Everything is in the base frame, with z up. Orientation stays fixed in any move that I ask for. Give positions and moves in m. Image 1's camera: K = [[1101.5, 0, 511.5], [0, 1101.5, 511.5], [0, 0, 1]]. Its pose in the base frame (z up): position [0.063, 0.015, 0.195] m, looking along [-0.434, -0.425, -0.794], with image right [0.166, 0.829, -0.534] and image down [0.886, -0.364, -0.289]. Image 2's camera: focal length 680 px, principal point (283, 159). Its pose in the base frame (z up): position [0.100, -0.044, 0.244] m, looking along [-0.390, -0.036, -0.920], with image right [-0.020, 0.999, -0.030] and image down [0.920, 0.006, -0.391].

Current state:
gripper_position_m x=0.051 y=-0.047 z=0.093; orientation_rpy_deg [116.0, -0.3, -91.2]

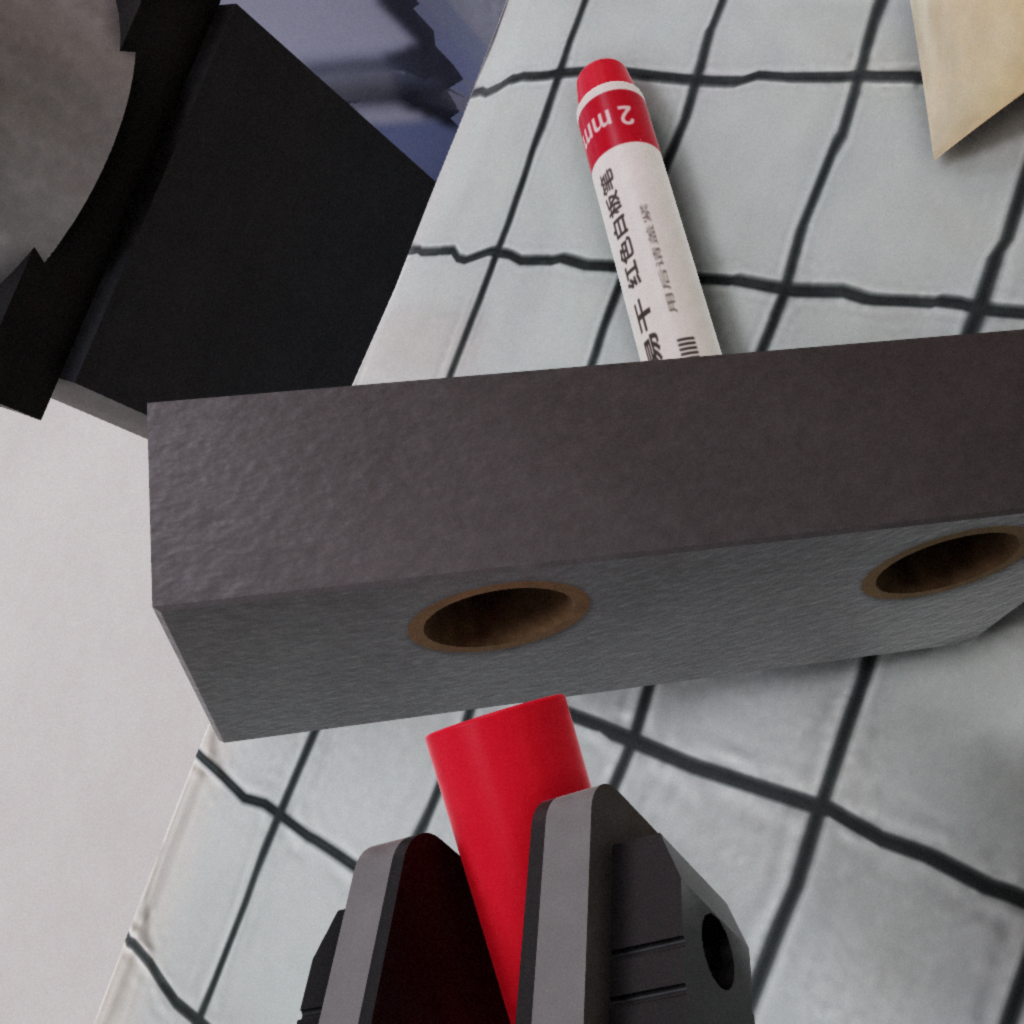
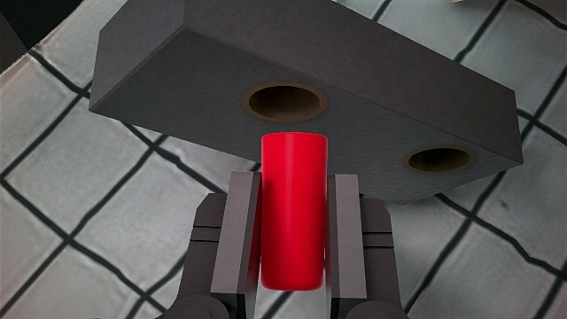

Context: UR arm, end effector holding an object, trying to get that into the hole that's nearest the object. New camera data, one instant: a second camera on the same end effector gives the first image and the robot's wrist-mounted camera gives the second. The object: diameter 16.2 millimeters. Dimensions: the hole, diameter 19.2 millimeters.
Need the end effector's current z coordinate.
0.093 m

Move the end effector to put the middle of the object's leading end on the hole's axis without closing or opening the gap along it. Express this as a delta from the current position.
x=0.000 y=-0.003 z=-0.010
